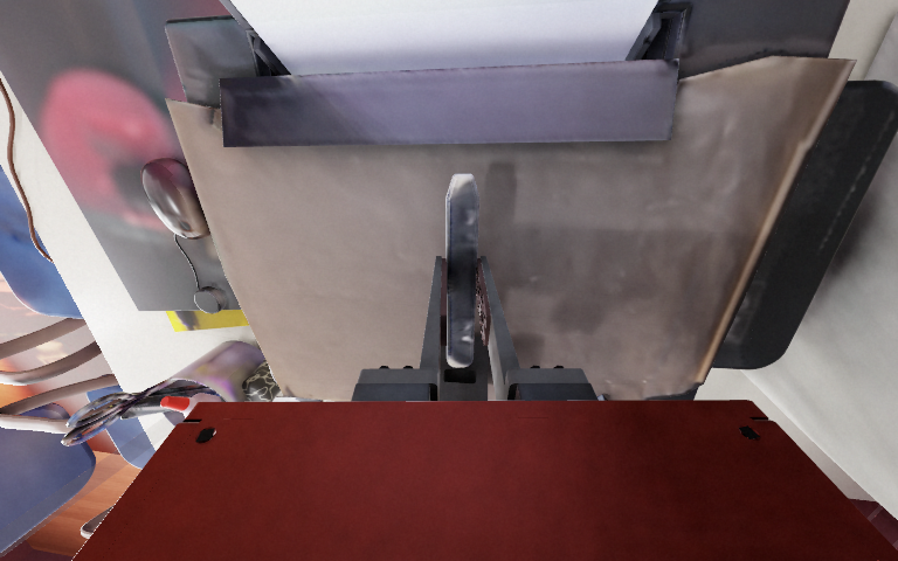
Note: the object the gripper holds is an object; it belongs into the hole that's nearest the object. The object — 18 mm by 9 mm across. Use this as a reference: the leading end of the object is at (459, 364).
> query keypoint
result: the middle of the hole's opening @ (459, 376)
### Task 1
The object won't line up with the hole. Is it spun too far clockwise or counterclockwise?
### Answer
It's spun 8° too far counterclockwise.

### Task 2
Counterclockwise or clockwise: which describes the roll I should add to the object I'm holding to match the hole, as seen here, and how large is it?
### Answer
Clockwise, 8°.

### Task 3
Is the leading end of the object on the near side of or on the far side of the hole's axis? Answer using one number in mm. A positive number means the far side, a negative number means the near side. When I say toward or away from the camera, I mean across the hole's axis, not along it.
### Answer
8.4

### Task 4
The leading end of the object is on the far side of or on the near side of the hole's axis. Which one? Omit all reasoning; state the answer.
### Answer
Far side

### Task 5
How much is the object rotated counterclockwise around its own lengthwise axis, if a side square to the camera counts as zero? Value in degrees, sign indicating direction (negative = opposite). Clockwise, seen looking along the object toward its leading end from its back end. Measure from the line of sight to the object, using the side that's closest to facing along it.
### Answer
4

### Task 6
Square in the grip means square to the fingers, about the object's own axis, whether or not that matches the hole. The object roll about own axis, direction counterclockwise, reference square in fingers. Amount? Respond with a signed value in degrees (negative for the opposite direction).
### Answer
1

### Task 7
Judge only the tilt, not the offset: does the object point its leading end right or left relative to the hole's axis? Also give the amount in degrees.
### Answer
1° left

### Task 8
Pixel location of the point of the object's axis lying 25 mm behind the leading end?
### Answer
(460, 333)

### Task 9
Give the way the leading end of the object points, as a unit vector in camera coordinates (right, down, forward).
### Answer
[0.00, 0.91, 0.41]

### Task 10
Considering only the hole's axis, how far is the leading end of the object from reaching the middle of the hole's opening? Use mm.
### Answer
2.6 mm

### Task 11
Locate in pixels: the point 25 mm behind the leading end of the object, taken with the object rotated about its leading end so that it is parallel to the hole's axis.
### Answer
(459, 333)
